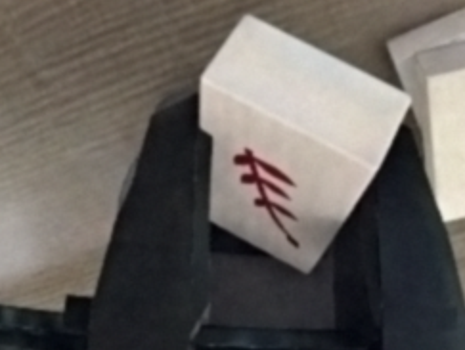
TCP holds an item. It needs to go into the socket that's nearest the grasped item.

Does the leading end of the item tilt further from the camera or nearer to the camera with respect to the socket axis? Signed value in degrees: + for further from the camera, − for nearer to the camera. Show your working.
If it were straight, the item would be seen about 20° from end-on
It's seen about 19° from end-on
Its rear end leans 20 - 19 = 1° nearer to the camera, so its leading end points further from the camera
Final answer: 1
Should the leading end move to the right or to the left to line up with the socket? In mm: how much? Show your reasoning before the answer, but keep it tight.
Leading end at [267, 219], socket at [258, 218]
Gap along the axis ≈ 1.7 mm
Pushed straight in, it lands at [266, 221]
Its miss has a component of 8.5 px to the right
Scale that way ≈ 4.35 px/mm
Offset = 8.5 / 4.35 = 2.0 mm
Final answer: left, 2.0 mm
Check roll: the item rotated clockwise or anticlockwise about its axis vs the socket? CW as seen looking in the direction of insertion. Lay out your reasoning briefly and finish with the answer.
Across its leading end, its midline runs from [212, 189] to [322, 249]
Matched to the socket, that would run from [203, 215] to [329, 222]
So it's rolled about 27° clockwise
Final answer: clockwise
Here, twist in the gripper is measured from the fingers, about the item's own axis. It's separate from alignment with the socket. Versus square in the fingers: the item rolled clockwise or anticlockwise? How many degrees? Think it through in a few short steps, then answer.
Across its leading end, its midline runs from [212, 189] to [322, 249]
Square in the fingers, that would run from [203, 215] to [329, 221]
So it's rolled about 27° clockwise
Final answer: clockwise, 27 deg
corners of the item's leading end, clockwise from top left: [227, 165], [336, 223], [308, 275], [196, 213]
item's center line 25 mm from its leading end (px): [280, 178]
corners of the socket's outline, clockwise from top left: [190, 177], [327, 186], [328, 259], [184, 250]
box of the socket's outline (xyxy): [184, 177, 328, 259]
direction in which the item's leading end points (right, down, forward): [-0.06, 0.52, 0.85]
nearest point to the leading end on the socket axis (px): [259, 215]
